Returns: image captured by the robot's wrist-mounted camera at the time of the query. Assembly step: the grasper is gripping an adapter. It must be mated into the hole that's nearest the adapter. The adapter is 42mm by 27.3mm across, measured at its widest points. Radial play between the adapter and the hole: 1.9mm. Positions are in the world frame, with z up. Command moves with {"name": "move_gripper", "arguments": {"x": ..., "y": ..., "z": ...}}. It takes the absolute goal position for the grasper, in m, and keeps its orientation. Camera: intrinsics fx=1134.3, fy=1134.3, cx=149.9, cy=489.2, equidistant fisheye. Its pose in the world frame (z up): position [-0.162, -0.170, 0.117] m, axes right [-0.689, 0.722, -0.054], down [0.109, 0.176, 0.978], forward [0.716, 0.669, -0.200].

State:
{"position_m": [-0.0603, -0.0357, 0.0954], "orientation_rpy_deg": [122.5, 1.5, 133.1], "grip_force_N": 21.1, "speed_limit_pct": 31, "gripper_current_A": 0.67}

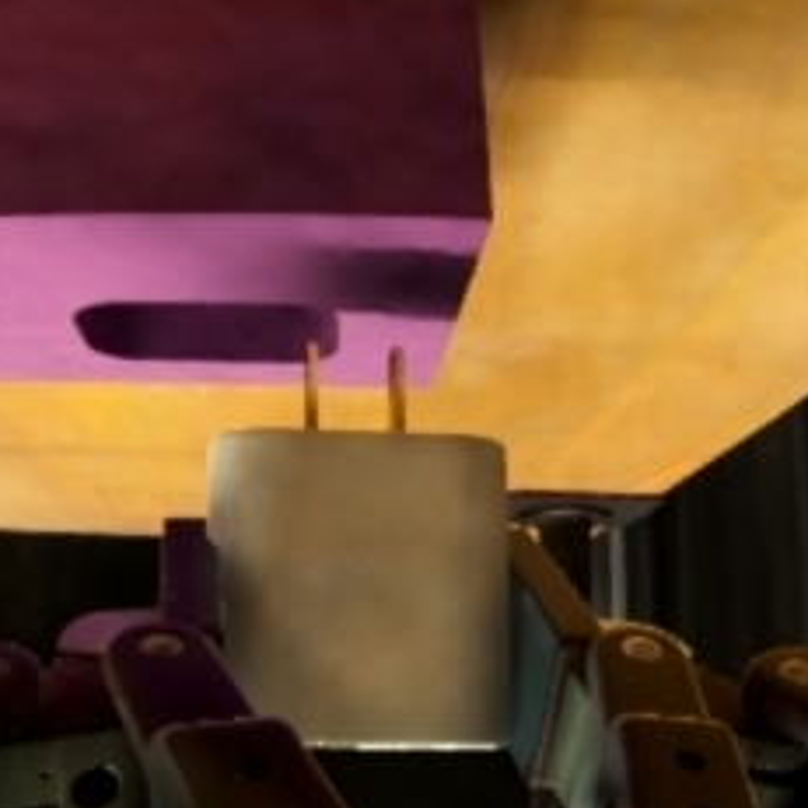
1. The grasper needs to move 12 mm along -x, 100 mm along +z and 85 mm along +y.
{"name": "move_gripper", "arguments": {"x": -0.0723, "y": 0.0493, "z": 0.1954}}
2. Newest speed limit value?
31%
